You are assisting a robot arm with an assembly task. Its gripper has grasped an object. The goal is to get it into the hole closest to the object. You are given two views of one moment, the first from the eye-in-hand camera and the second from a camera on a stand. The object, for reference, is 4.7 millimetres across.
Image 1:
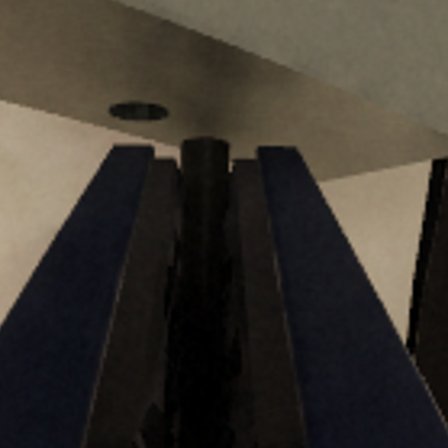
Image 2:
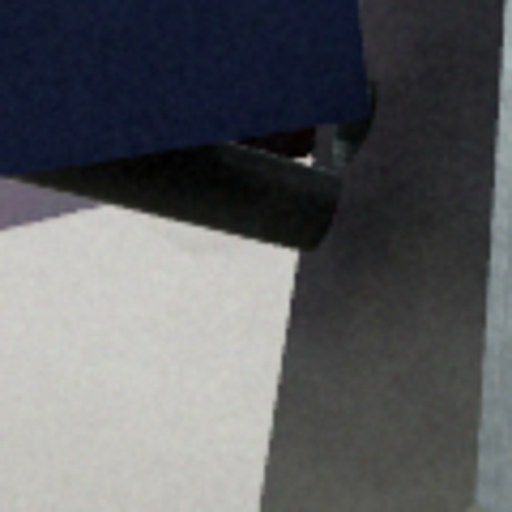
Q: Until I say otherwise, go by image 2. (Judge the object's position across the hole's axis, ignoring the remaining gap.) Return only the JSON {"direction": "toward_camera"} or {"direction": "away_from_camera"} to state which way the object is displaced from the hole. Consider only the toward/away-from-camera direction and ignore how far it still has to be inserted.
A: {"direction": "toward_camera"}
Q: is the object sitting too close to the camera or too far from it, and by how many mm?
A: too close to the camera, 5.3 mm
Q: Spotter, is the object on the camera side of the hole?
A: Yes
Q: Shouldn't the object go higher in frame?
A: Yes
